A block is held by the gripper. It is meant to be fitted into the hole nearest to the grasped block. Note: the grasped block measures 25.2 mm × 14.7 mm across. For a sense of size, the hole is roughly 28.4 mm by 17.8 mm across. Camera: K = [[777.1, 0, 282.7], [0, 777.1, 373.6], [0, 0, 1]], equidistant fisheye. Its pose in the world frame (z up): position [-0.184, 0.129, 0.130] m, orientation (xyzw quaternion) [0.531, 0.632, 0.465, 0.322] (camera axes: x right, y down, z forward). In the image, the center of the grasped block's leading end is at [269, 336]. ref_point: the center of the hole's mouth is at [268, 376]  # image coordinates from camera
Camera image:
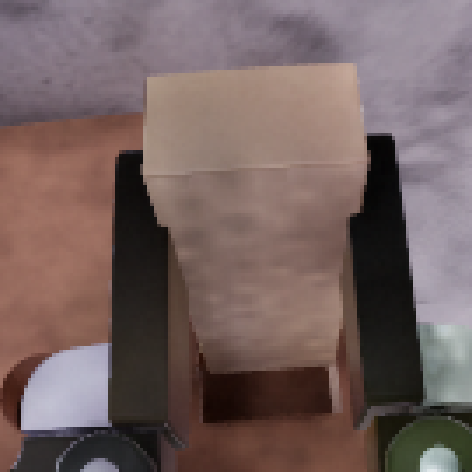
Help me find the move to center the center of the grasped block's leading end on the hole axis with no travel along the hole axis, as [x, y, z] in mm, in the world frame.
[0.1, -0.7, 7.4]

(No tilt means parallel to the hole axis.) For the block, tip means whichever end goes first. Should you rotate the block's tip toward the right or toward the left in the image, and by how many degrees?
Toward the left, 3°

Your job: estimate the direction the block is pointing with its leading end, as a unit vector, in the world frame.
[0.97, 0.25, -0.08]

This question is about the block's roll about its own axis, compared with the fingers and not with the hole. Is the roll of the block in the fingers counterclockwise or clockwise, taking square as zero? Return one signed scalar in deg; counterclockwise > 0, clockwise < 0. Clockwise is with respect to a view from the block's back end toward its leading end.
1

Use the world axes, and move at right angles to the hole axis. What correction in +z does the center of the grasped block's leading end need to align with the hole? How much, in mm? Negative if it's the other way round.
7.4

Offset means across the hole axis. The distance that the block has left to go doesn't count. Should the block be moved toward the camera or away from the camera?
toward the camera

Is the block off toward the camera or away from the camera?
away from the camera

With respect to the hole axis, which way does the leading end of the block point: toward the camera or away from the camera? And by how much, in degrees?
5 deg away

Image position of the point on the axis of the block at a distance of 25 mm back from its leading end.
[265, 287]

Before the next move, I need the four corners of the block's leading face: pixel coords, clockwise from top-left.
[206, 306], [328, 298], [334, 366], [209, 374]

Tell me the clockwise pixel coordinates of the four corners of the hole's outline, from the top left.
[196, 341], [332, 331], [343, 412], [201, 423]

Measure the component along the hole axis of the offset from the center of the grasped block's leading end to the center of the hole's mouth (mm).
3.6

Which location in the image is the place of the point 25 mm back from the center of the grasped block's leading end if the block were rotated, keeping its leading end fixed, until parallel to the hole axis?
[274, 276]

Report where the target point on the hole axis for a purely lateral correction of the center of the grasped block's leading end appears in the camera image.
[269, 369]

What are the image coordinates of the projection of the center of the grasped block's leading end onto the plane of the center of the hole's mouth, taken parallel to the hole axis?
[269, 343]

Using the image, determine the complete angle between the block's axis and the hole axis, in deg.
6
